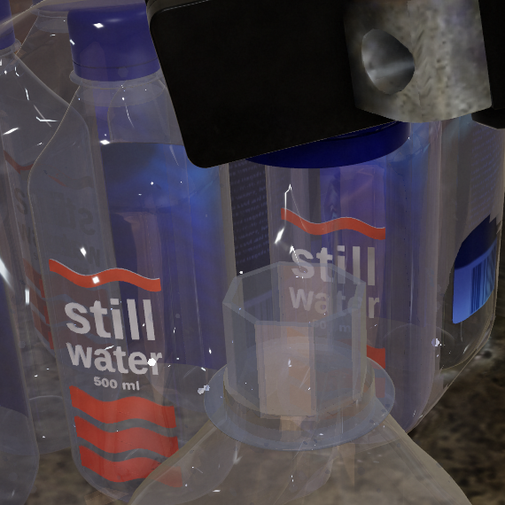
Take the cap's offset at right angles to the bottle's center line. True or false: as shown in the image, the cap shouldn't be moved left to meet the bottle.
False
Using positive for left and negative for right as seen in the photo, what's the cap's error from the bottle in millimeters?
-3.8 mm
